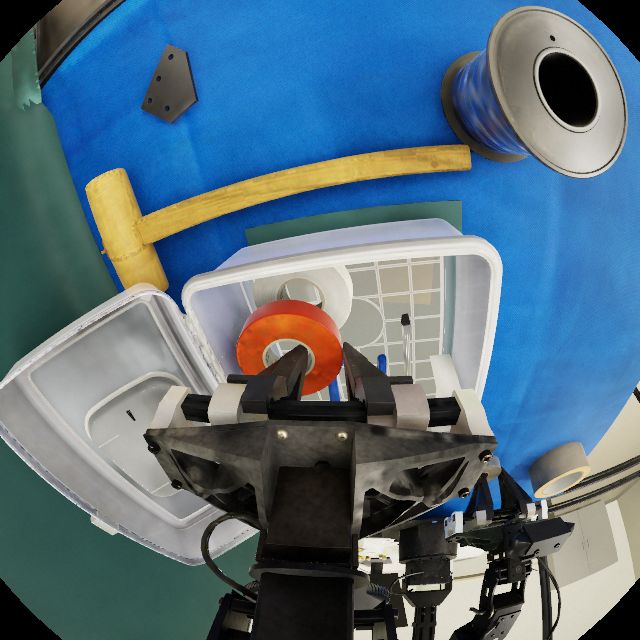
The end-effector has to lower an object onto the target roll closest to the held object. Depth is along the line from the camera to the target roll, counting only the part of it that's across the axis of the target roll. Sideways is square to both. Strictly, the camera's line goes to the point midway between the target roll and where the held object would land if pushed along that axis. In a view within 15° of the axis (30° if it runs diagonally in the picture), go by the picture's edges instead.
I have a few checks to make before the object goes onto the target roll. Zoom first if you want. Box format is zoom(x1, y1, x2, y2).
zoom(180, 190, 380, 390)
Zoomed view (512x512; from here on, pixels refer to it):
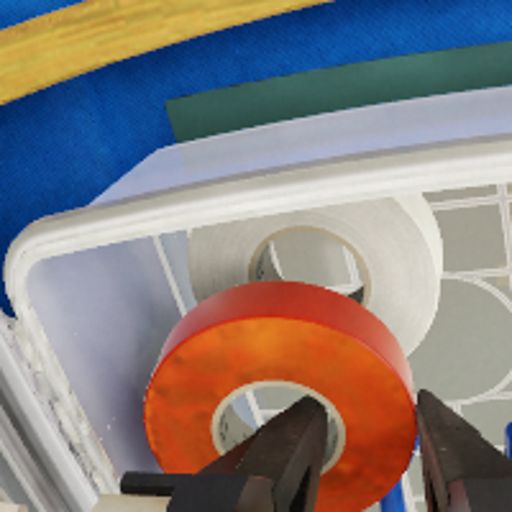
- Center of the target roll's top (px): (308, 282)
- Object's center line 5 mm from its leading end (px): (282, 404)
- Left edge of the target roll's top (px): (188, 234)
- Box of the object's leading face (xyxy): [157, 279, 412, 486]
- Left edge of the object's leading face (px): (160, 354)
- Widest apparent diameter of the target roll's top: 259 px
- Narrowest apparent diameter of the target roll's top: 219 px
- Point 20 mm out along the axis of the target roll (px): (292, 320)
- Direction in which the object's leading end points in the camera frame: [0.00, -0.52, 0.85]
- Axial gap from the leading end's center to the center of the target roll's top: 17.7 mm
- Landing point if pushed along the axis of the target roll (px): (297, 358)
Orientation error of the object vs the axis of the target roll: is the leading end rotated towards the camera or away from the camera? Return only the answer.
Away
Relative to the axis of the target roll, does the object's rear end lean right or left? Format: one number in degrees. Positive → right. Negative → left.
7.6
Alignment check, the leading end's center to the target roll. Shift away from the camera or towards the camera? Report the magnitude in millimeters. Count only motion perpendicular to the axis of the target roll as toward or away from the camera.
26.7 mm towards
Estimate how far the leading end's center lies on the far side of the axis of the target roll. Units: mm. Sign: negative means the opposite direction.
26.7
